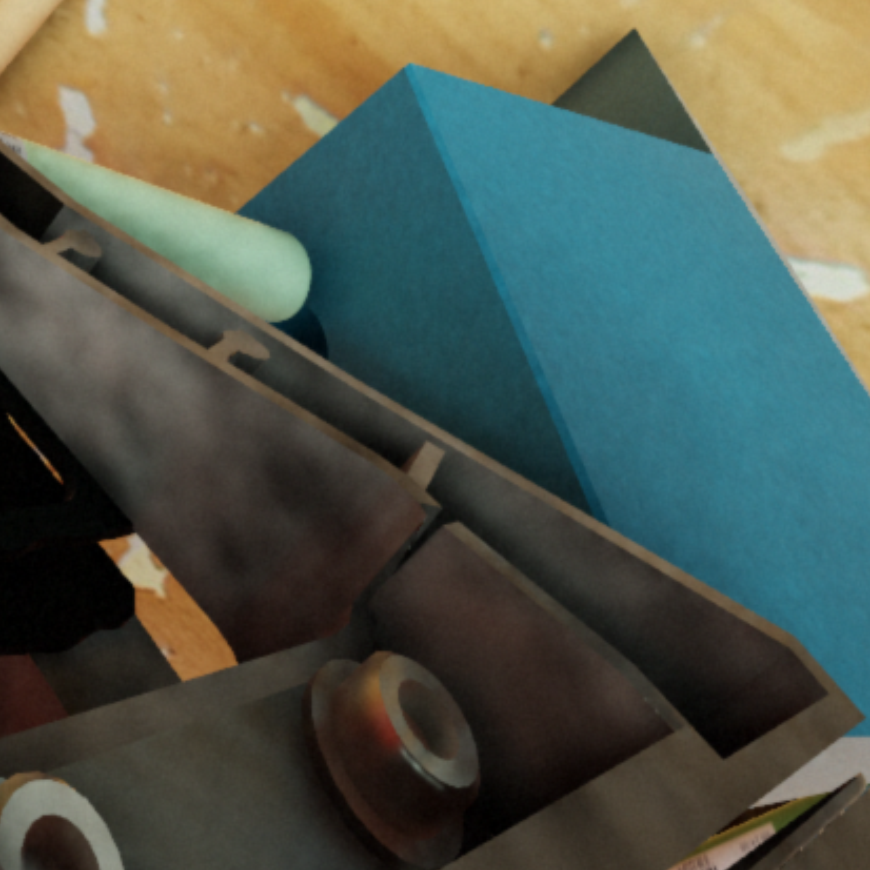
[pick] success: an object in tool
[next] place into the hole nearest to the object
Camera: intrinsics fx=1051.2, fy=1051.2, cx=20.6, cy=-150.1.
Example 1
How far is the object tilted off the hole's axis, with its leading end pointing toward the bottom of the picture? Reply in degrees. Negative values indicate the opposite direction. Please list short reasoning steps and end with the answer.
Leading end at (285, 278)
20 mm back along its center line: (134, 231)
If it were straight, that would be at (129, 248)
The difference has a component of 16.7 px toward the top of the picture
At about 10.34 px/mm, that's 16.7 / 10.34 = 1.6 mm
Its back end leans asin(1.6 / 20) = 5° that way, so its leading end points toward the bottom of the picture
So: 5
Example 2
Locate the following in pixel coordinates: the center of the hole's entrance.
(293, 356)
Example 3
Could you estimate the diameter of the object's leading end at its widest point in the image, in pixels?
91 px
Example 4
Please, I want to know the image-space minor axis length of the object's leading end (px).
58 px
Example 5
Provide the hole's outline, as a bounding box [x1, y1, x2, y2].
[261, 301, 328, 413]
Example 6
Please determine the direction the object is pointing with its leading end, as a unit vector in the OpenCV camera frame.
[0.86, 0.38, 0.35]
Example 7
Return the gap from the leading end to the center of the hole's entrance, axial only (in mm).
2.1 mm
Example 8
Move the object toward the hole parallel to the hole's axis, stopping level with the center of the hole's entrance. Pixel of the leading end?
(300, 281)
